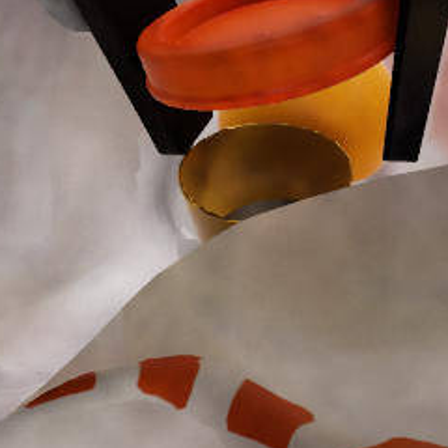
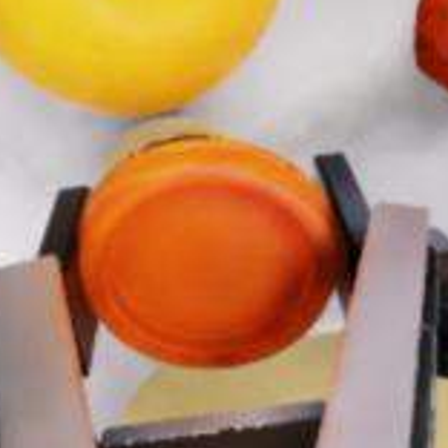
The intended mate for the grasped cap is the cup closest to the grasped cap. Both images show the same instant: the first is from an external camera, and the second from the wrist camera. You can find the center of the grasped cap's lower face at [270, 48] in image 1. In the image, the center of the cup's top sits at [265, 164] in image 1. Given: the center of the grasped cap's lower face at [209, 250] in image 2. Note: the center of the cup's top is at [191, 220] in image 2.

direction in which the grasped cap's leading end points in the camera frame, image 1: [0.21, 0.60, 0.77]
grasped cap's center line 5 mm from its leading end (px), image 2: [209, 265]
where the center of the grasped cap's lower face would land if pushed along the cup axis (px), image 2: [192, 201]

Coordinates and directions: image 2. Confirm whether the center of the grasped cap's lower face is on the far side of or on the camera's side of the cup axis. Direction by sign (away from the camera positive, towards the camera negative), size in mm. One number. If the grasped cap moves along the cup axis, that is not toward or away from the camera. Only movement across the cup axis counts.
-4.5

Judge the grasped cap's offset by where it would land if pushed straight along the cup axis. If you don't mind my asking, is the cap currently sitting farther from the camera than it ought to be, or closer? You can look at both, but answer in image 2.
closer
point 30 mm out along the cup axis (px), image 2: [213, 286]
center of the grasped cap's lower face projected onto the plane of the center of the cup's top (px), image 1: [273, 155]

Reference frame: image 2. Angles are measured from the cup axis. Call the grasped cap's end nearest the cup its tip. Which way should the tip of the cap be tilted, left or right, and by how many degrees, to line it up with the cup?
Left, 10 degrees
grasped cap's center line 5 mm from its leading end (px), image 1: [264, 18]
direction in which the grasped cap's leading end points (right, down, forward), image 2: [-0.03, -0.44, 0.90]

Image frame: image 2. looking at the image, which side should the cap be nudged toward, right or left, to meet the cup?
left

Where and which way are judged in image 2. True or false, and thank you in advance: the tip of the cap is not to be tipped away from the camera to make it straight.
False

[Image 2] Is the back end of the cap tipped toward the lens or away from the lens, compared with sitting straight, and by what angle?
Away from the lens, 2°
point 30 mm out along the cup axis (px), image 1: [256, 18]
